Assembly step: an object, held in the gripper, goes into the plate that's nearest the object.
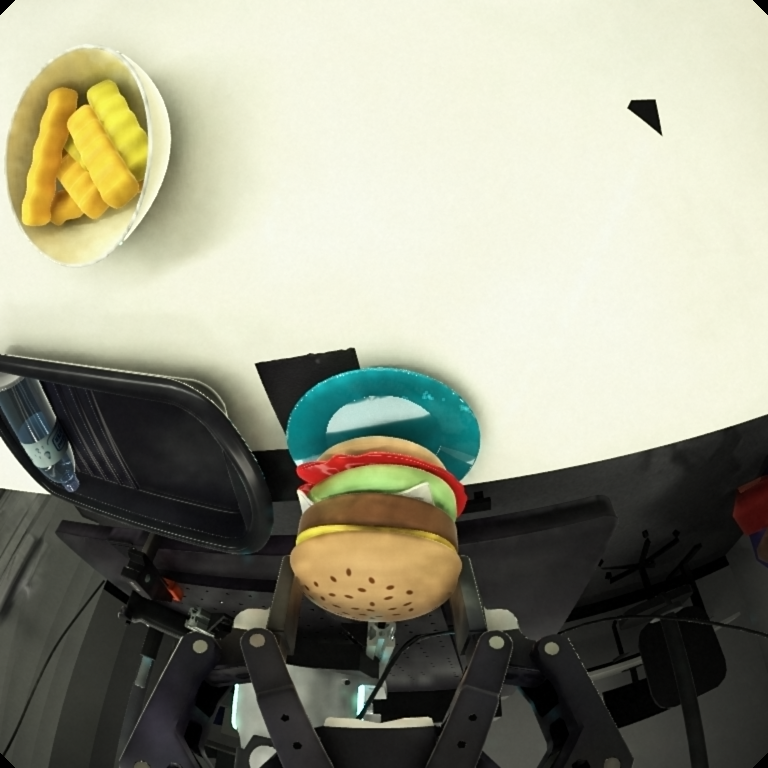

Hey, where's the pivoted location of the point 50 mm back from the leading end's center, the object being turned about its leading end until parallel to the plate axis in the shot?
[374, 568]
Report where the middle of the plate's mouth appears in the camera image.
[383, 449]
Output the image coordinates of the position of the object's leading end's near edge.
[382, 433]
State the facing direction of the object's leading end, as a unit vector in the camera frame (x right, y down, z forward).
[0.03, -0.66, 0.75]
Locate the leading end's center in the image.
[379, 474]
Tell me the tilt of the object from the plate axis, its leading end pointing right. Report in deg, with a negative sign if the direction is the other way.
-1
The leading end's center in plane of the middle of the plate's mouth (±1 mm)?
no
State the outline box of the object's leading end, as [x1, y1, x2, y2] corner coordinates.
[319, 434, 442, 504]
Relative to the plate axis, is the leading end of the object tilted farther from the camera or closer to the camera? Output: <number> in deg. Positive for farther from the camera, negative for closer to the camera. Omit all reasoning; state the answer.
-5
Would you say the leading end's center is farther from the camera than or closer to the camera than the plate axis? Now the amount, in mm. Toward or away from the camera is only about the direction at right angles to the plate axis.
farther, 1.0 mm
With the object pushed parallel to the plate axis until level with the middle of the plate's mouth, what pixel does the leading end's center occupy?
[381, 451]
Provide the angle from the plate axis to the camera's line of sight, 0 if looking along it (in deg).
47°
